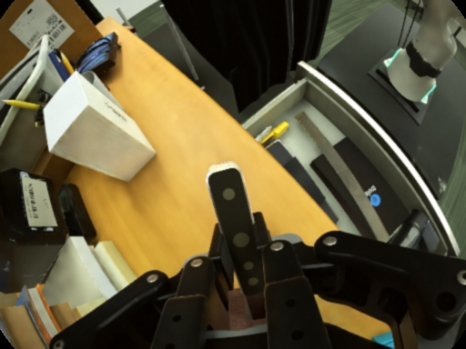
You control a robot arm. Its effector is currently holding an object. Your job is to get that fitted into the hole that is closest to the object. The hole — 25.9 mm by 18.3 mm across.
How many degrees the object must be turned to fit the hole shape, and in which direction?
7° clockwise
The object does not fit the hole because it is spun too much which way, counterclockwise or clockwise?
counterclockwise
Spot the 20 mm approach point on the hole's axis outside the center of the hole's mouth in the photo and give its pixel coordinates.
(252, 285)
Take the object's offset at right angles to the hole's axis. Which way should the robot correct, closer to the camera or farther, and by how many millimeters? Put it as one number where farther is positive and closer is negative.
-8 mm
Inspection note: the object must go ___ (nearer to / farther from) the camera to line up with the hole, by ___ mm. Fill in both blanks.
Nearer to, 8 mm
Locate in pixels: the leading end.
(253, 282)
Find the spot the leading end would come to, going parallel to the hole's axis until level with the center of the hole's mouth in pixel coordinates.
(257, 296)
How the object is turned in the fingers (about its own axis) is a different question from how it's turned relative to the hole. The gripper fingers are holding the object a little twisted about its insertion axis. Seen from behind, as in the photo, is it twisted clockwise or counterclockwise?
Counterclockwise
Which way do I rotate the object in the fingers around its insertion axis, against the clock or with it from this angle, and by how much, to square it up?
With the clock, 6°
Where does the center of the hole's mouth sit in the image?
(258, 304)
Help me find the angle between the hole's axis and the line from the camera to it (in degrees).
40°
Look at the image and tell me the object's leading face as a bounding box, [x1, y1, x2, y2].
[240, 269, 268, 298]
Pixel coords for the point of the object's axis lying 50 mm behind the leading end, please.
(235, 218)
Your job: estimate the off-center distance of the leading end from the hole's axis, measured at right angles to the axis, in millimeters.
8 mm
